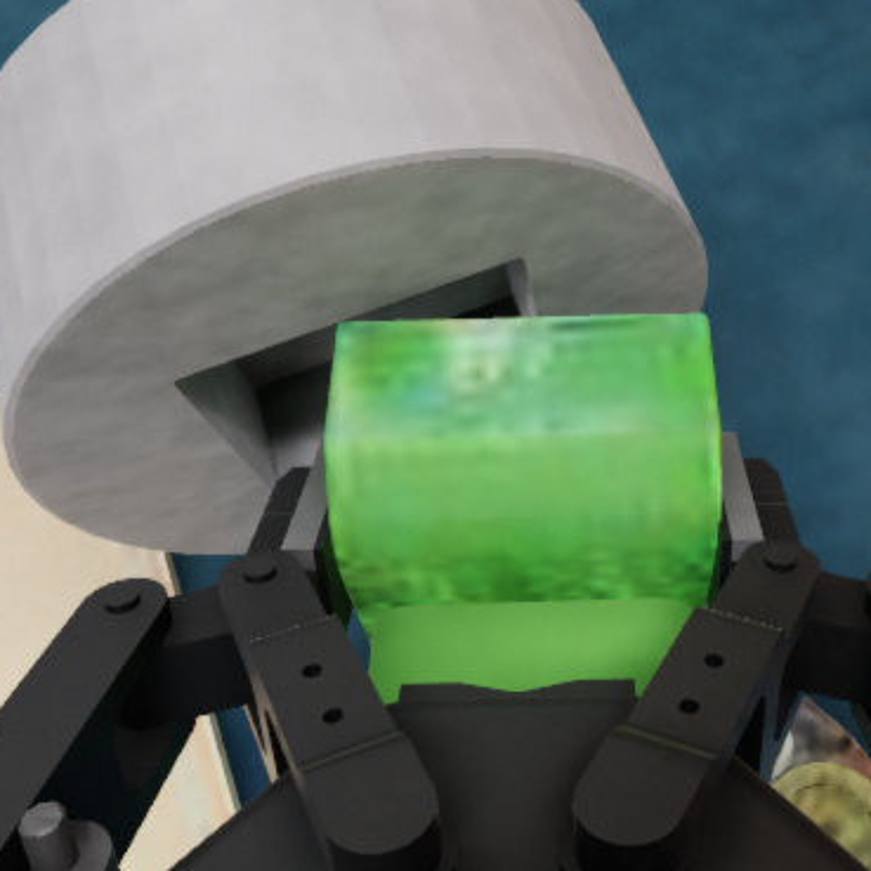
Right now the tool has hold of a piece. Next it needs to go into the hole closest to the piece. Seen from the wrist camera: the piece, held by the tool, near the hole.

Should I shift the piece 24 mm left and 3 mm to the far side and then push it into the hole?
No. Swing the piece's back end 18 deg right and 9 deg to the far side, pivoting on its leading end. Turn it 6 deg counterclockwise, as seen from its back end. Then make that move, and slide it straight in.
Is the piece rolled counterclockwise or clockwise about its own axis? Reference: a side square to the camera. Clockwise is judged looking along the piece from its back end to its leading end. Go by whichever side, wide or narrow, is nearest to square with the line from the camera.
counterclockwise
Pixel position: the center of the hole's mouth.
(391, 395)
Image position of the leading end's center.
(531, 413)
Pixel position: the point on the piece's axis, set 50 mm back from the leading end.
(532, 664)
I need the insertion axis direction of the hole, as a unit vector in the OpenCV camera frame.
[-0.36, -0.84, 0.40]
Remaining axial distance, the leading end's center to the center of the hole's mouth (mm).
16 mm
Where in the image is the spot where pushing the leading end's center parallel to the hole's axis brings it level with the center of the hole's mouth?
(505, 347)
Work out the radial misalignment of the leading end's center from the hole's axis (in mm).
24 mm
